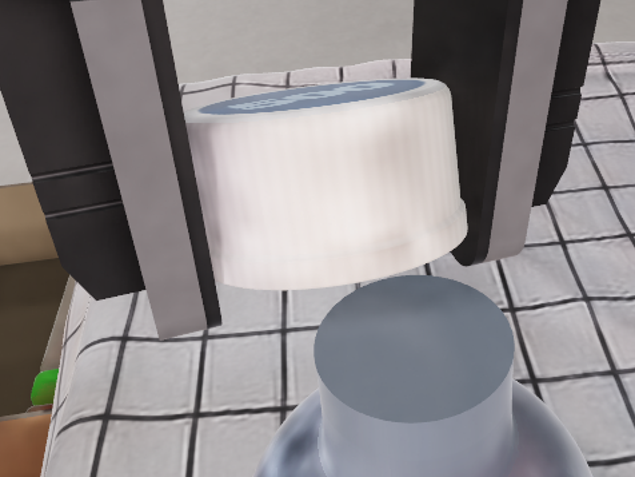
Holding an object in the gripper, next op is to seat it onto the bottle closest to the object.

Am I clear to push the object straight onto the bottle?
No. Swing the object's tail end 2.5 deg right and 23.1 deg to the near side, pivoting on its lower end. Move the object 0.8 cm right and 0.6 cm to the near side. Then push it straight on.
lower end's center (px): (336, 243)
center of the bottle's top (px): (413, 341)
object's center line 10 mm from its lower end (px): (323, 159)
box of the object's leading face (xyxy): [201, 208, 467, 291]
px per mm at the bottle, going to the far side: 5.9
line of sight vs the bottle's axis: 43.0 deg
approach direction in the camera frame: [0.02, 0.72, 0.69]
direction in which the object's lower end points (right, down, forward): [0.11, 0.93, 0.35]
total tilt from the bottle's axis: 23.2 deg
